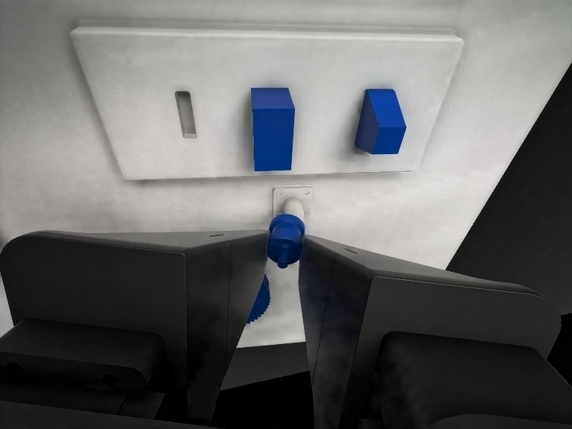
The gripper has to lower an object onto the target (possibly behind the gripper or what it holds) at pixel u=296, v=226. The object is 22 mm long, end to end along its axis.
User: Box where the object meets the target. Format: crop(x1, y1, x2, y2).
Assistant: crop(230, 170, 360, 300)
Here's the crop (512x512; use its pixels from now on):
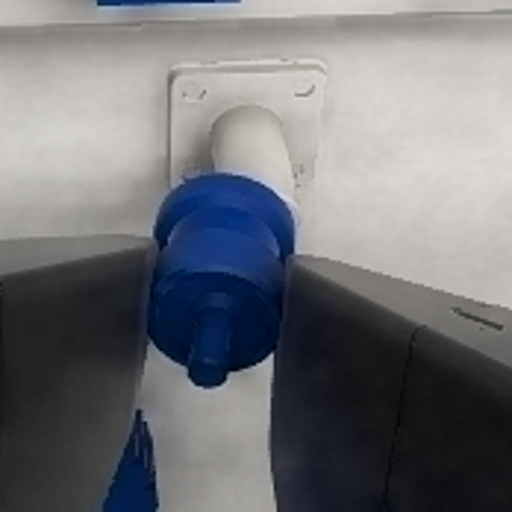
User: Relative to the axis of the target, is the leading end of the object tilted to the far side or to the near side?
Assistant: Far side
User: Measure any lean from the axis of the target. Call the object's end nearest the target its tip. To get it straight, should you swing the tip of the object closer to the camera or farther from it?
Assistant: closer
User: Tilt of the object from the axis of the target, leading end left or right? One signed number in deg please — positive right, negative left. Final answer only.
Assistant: +10
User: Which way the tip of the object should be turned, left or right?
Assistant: It should be turned to the left.
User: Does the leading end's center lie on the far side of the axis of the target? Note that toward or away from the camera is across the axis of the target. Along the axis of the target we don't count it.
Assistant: No
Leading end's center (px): (225, 228)
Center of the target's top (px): (263, 222)
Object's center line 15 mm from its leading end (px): (213, 325)
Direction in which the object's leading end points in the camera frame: [0.08, -0.56, 0.83]
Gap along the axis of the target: 5.0 mm
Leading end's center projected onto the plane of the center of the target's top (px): (219, 195)
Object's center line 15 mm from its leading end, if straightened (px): (244, 341)
